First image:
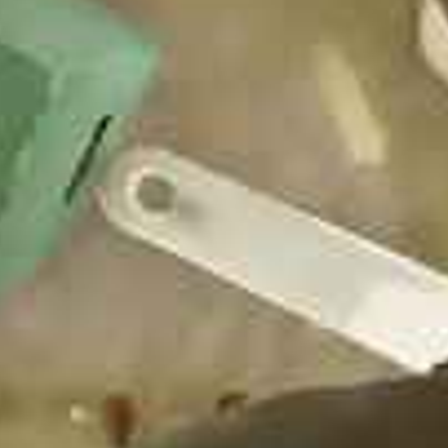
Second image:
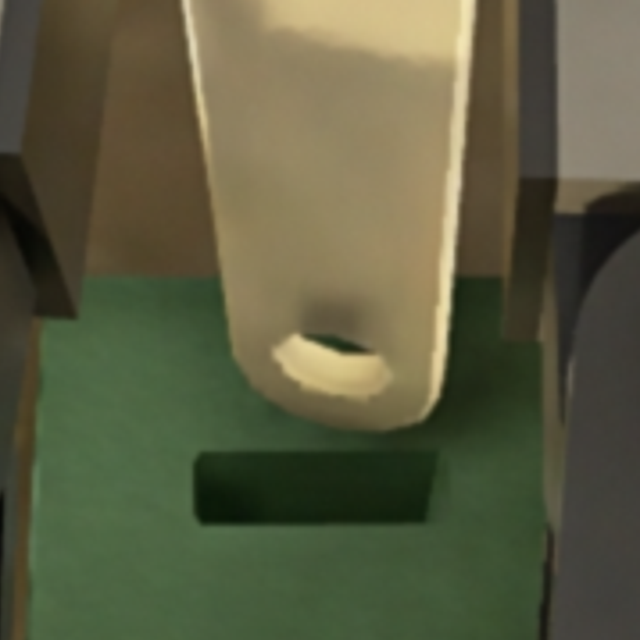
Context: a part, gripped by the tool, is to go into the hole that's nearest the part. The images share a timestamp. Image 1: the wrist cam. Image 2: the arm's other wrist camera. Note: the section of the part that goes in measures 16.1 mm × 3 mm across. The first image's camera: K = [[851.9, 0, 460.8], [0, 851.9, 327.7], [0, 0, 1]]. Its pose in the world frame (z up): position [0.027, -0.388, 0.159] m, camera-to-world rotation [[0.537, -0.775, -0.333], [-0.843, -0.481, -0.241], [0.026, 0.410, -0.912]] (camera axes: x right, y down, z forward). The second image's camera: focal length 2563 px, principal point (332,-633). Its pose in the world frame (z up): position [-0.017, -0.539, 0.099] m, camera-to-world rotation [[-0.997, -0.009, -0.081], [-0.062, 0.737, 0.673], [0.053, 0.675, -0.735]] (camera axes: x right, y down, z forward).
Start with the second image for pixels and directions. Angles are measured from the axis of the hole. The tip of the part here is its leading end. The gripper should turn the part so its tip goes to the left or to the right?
So the tip goes to the left.
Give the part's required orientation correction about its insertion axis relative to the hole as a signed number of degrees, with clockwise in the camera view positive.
-14°
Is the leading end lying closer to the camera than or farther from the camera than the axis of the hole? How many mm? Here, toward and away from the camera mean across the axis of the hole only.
Farther, 5 mm
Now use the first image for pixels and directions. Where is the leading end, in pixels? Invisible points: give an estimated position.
(99,168)
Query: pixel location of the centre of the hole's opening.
(84,163)
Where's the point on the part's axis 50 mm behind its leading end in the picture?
(365,292)
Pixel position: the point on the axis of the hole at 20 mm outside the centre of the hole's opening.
(196,225)
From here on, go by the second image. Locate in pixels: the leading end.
(339,411)
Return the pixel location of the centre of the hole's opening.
(321,487)
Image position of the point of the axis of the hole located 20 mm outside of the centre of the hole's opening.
(339,354)
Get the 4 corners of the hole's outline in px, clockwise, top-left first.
(193,451), (447,450), (452,524), (192,525)
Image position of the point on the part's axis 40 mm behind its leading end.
(330,109)
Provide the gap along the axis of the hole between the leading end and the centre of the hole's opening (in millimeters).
1 mm
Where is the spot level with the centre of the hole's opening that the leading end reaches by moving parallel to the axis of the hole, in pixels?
(338,419)
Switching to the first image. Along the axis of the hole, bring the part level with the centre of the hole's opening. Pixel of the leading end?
(92,164)
